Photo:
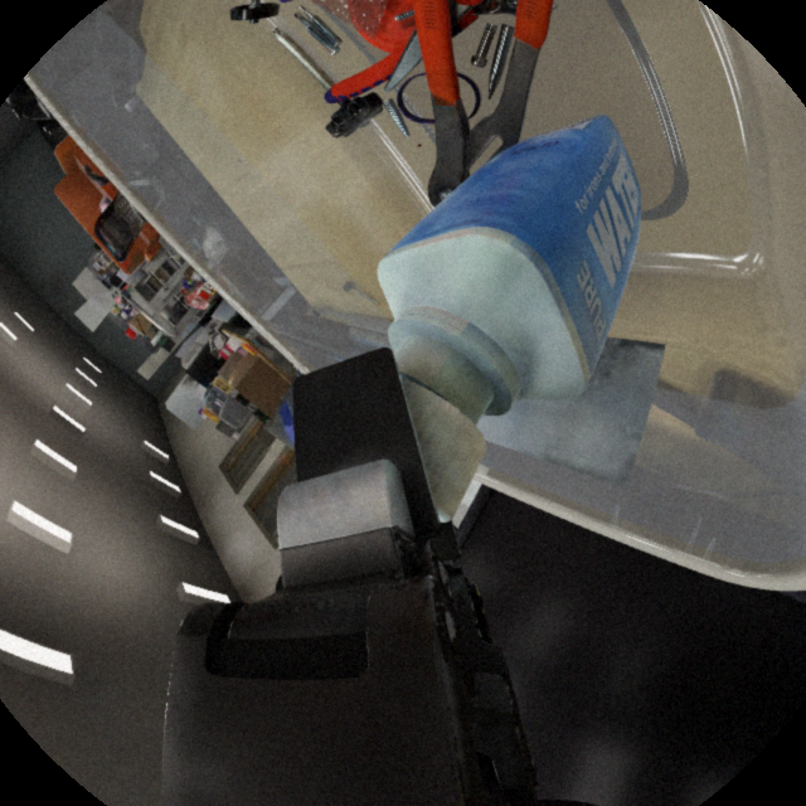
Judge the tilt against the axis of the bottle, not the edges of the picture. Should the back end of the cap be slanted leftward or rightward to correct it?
It should be slanted leftward.

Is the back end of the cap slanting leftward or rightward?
It slants rightward.

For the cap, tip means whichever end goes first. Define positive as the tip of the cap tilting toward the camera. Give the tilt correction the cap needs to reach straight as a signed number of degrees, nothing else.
4

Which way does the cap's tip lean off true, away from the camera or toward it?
Away

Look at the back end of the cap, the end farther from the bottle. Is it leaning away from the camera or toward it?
Toward it
